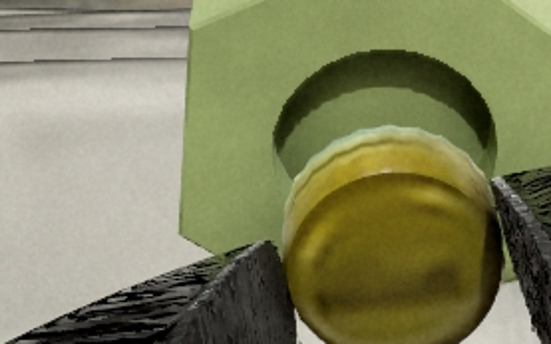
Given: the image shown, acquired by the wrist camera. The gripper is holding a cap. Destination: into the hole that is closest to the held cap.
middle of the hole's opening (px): (385, 153)
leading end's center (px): (390, 225)
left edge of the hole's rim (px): (272, 165)
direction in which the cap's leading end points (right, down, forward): [-0.10, -0.41, 0.91]
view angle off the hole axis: 28°
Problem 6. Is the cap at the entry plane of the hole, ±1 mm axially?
no
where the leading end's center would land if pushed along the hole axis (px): (383, 163)
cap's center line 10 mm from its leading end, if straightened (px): (395, 266)
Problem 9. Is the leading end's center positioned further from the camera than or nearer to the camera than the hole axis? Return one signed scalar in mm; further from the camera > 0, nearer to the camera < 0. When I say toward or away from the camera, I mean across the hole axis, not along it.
1.6
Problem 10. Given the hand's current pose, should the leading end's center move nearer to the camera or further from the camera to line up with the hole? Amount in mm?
1.6 mm nearer
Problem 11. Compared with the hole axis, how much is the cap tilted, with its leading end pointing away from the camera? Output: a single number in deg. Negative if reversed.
6
